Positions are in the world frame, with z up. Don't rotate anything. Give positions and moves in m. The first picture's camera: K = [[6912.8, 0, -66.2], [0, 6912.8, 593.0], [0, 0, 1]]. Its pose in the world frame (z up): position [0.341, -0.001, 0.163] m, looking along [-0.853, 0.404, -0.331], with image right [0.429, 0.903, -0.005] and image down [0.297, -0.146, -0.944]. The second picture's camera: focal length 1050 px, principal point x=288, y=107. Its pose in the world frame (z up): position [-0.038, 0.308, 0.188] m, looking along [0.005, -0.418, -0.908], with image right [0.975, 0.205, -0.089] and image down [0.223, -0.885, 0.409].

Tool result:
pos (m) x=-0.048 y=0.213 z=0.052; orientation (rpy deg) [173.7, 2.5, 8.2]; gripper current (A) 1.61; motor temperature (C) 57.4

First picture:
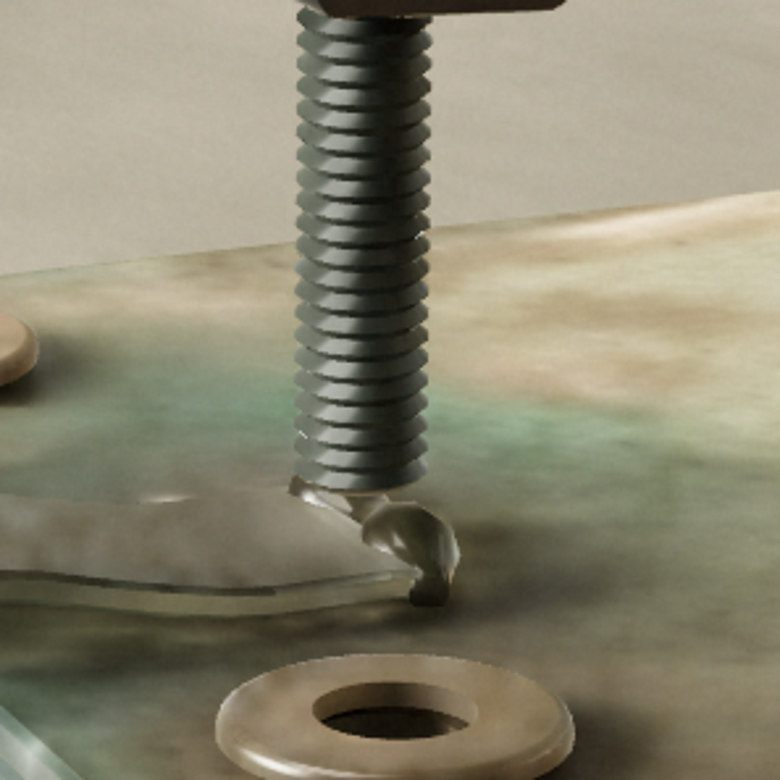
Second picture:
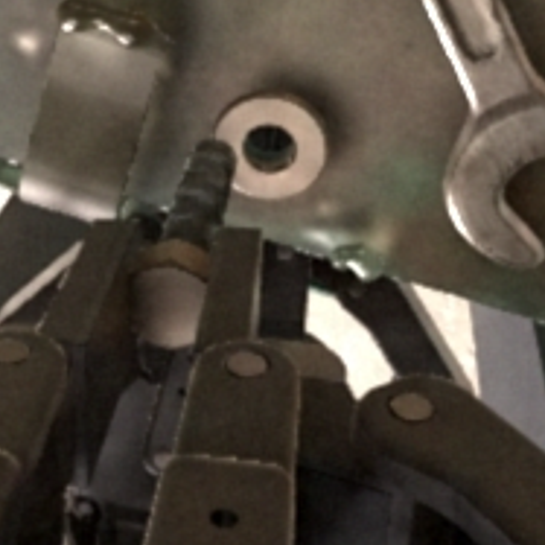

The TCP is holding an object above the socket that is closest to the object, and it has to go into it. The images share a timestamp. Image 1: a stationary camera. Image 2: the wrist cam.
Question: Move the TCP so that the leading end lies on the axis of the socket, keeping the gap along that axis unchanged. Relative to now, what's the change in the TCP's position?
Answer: x=0.010 y=-0.002 z=0.000
